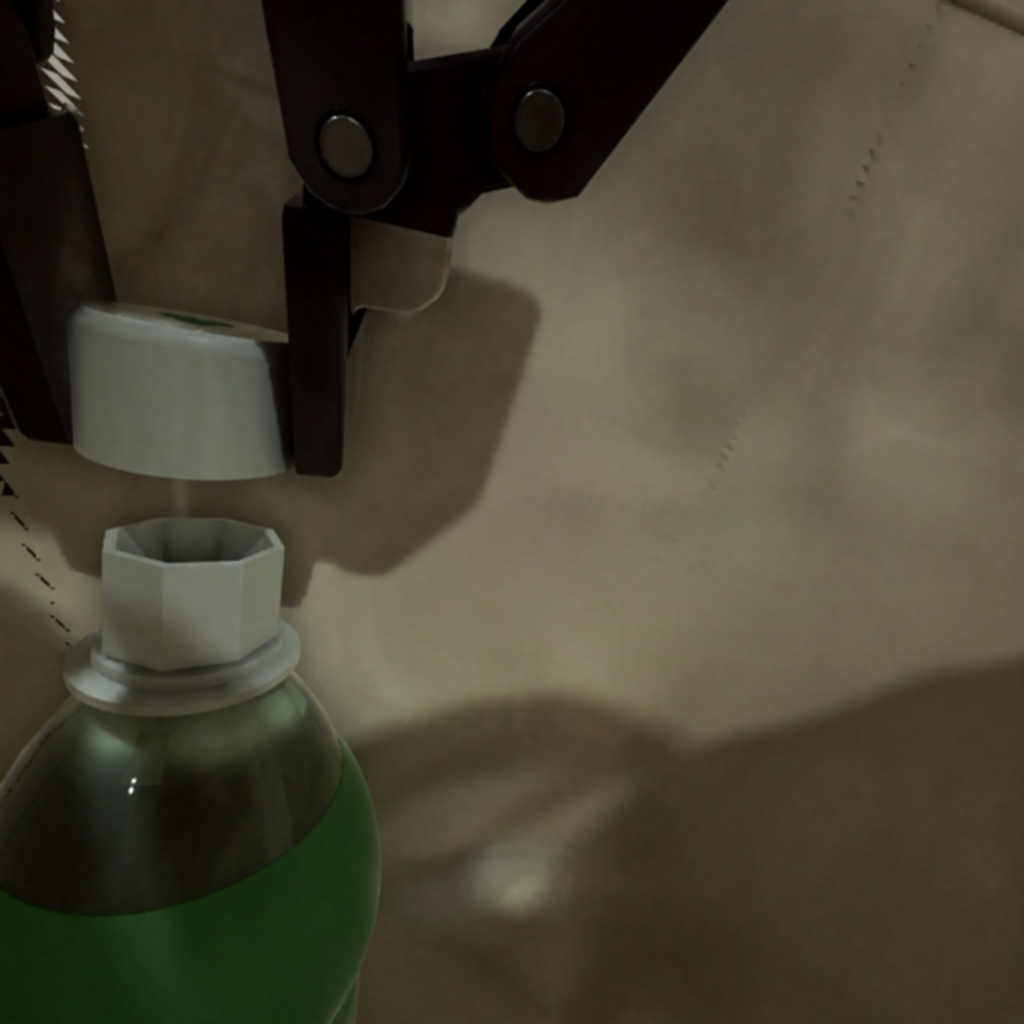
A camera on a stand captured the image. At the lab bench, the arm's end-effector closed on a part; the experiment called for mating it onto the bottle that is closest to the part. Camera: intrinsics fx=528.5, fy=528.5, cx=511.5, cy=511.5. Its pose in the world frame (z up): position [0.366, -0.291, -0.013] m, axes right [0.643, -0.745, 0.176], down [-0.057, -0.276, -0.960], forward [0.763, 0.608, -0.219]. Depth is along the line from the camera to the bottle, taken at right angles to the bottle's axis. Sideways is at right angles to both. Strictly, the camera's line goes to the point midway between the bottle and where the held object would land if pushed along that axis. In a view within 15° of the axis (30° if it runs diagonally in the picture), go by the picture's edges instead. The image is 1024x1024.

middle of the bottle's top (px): [199, 538]
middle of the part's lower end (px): [197, 448]
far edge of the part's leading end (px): [199, 424]
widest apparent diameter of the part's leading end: 228 px
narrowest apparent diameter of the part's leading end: 55 px
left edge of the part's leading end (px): [75, 439]
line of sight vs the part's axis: 74°
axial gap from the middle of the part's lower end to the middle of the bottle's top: 12.9 mm
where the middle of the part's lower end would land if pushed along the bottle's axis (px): [194, 527]
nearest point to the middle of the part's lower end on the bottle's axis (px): [203, 455]
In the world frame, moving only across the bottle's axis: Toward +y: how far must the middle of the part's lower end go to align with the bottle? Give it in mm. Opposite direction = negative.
-5.6
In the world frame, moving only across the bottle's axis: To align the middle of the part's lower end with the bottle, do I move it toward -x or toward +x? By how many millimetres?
-x, 1.3 mm
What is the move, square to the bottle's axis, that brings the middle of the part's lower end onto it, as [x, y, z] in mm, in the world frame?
[-1.3, -5.6, 0.0]
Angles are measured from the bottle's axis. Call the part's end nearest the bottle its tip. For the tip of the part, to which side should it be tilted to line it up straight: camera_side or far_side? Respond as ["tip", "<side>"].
["tip", "camera_side"]
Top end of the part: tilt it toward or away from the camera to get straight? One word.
away
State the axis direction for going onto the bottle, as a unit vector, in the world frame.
[0.00, 0.00, -1.00]
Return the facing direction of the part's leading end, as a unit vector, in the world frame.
[0.06, 0.09, -0.99]
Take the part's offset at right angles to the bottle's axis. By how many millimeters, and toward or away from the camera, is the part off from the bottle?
5.7 mm away from the camera.
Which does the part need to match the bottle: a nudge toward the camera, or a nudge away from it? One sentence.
It needs a nudge toward the camera.
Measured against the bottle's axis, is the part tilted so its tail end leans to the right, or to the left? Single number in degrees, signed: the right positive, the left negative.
-1
